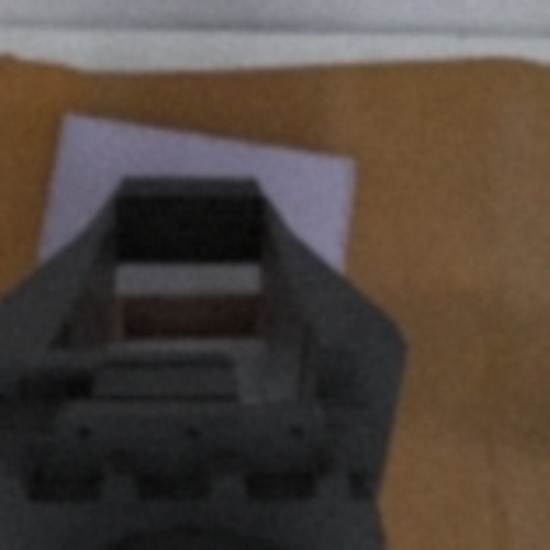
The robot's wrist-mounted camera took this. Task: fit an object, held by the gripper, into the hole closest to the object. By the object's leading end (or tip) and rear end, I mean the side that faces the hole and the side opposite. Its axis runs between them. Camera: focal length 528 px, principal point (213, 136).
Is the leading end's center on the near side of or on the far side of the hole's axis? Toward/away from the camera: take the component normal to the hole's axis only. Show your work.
Leading end at (189, 252), hole at (192, 315)
Gap along the axis ≈ 22.9 mm
Pushed straight in, it lands at (187, 305)
Its miss has a component of 9.8 px to the far side
Scale that way ≈ 1.75 px/mm
Offset = 9.8 / 1.75 = 5.6 mm
Answer: Far side
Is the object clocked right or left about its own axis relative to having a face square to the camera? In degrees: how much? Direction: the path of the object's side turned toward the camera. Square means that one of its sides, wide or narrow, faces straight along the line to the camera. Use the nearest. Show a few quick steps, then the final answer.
Across its leading end, its midline runs from (118, 252) to (258, 252)
Square to the camera, that would run from (118, 251) to (258, 253)
So it's rolled about 1° right
Answer: 1° right
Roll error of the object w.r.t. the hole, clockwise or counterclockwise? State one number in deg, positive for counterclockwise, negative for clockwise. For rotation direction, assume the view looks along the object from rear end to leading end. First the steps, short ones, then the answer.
Across its leading end, its midline runs from (118, 252) to (258, 252)
Matched to the hole, that would run from (118, 253) to (258, 251)
So it's rolled about 2° clockwise
Answer: -2
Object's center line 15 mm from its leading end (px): (189, 214)
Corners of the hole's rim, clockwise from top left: (121, 297), (259, 295), (269, 334), (116, 338)
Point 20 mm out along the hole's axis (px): (193, 268)
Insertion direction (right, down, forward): [-0.04, 0.94, 0.34]
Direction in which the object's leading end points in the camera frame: [-0.03, 0.95, 0.30]
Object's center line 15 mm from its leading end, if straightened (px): (190, 215)
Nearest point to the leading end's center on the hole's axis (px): (194, 261)
